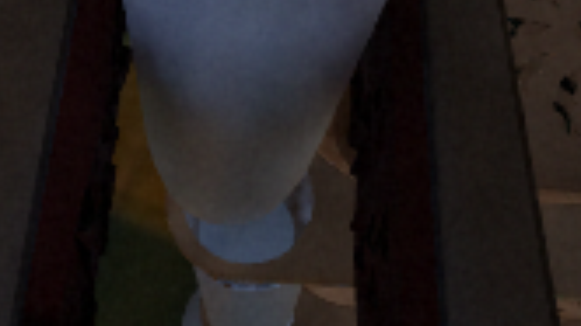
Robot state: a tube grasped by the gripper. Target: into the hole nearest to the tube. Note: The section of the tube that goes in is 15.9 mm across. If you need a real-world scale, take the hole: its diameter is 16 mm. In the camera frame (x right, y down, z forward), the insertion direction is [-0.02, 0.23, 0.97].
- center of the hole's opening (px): [248, 198]
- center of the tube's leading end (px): [228, 156]
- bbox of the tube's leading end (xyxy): [158, 87, 298, 226]
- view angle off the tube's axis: 9.3 degrees
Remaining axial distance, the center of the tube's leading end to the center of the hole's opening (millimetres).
Hard to tell when looking along the axis: about 18 to 41 mm. A side view would help.
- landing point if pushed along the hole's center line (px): [227, 202]
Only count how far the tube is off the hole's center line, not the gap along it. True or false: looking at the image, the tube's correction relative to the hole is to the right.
True
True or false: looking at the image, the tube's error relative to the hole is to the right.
False
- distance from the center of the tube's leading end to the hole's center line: 2.6 mm
